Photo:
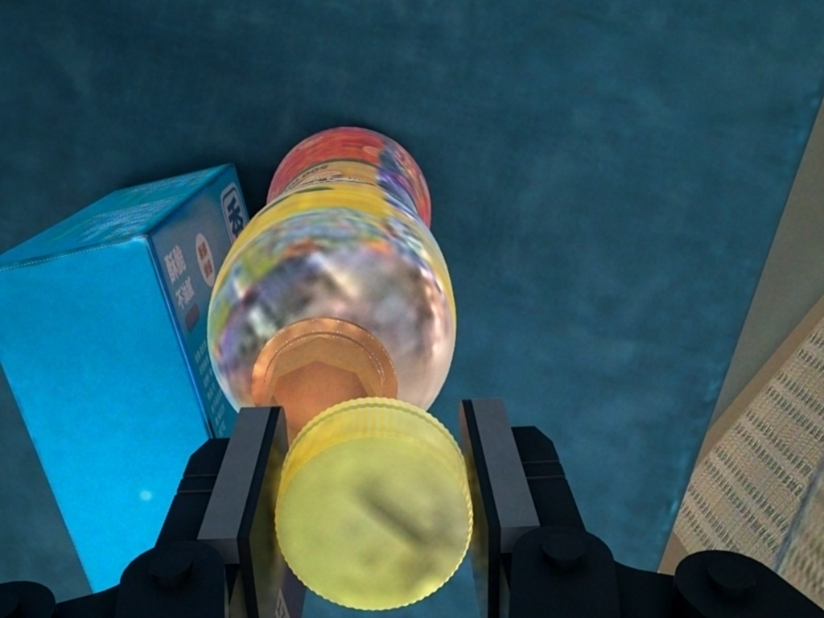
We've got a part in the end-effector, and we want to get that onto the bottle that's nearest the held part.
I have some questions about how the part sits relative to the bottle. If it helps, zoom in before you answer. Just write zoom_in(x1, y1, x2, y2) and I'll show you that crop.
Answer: zoom_in(200, 248, 570, 618)
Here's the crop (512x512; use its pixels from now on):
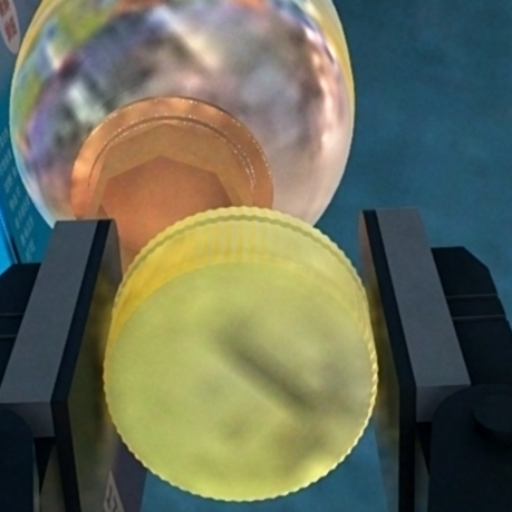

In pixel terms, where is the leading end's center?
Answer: (241, 326)

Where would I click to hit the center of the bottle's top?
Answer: (166, 225)

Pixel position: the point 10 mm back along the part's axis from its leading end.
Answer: (239, 367)

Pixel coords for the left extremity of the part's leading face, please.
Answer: (113, 311)

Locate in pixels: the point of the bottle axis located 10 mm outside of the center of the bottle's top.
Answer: (160, 255)

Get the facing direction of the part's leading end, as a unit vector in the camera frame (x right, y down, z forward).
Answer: [-0.02, -0.25, 0.97]

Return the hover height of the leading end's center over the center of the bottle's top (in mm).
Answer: 35.4 mm

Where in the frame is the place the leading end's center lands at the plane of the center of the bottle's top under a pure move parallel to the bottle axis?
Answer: (247, 206)

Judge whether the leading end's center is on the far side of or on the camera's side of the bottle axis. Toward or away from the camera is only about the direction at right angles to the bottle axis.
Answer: camera's side

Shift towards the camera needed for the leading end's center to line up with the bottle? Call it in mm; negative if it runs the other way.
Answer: -4.5

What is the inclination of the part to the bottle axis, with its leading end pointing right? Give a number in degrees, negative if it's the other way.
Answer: 0

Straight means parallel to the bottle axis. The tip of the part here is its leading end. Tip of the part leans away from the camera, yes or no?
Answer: Yes

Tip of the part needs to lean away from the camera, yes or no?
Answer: No
